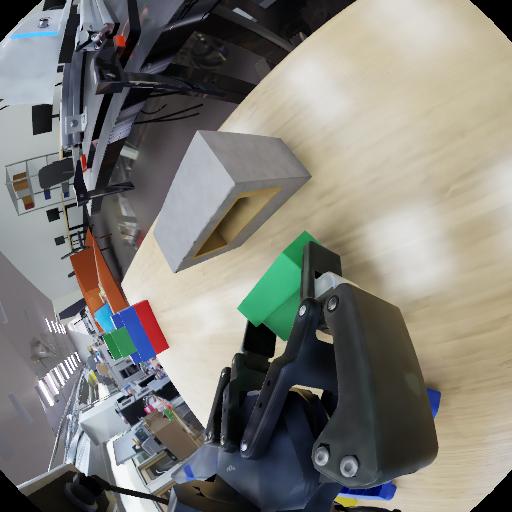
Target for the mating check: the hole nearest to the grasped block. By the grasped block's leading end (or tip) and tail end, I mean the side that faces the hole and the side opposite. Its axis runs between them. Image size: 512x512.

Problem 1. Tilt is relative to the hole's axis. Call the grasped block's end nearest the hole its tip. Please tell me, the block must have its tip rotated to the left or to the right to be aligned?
To the right.

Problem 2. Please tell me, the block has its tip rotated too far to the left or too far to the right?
Too far to the left.

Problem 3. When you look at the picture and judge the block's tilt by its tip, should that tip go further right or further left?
The tip should go further right.

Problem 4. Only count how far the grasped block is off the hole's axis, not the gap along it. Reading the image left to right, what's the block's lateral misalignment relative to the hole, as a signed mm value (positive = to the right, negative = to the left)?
+4 mm
